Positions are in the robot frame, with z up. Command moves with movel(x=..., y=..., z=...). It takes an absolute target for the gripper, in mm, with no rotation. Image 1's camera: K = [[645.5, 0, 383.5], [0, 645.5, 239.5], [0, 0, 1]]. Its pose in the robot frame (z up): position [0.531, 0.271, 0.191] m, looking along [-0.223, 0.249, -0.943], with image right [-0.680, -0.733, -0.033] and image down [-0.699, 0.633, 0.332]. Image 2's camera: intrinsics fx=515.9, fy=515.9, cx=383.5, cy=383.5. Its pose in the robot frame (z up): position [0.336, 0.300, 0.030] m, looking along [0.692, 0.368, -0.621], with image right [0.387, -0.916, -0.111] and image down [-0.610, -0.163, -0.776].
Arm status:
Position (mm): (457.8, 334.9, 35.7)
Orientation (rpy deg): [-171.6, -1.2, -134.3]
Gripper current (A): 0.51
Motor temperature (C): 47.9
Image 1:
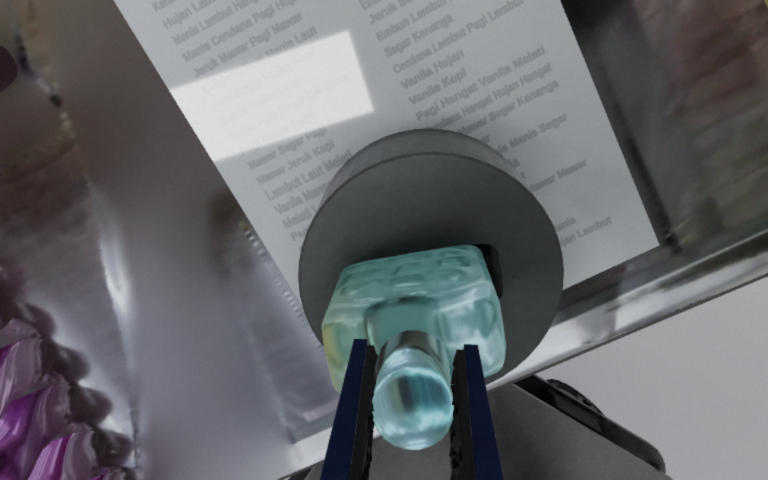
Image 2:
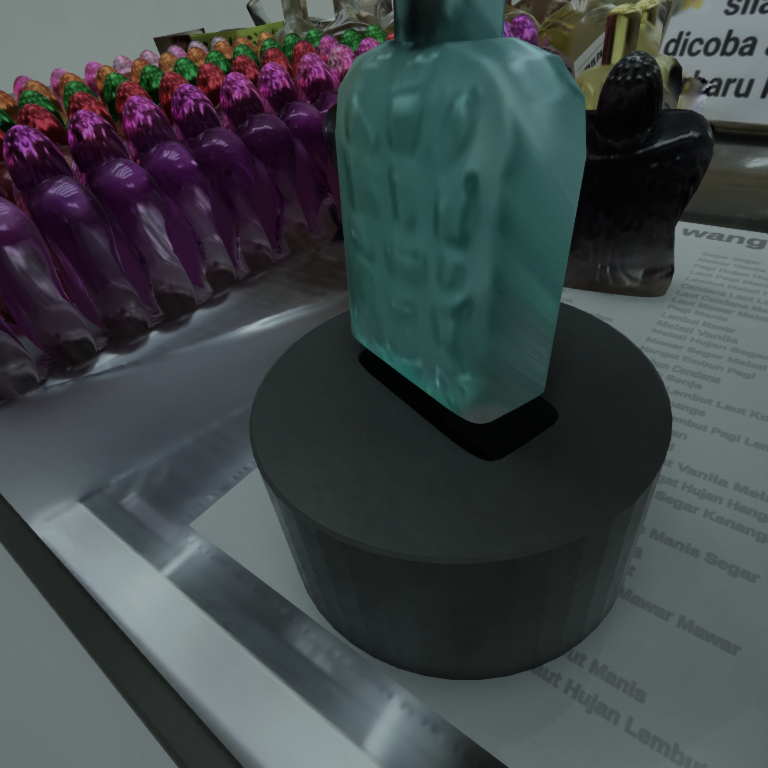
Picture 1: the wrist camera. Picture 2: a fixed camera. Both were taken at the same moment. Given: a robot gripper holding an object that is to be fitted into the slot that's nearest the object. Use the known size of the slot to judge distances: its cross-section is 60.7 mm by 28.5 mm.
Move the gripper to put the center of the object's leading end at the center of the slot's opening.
movel(x=452.6, y=330.6, z=32.8)
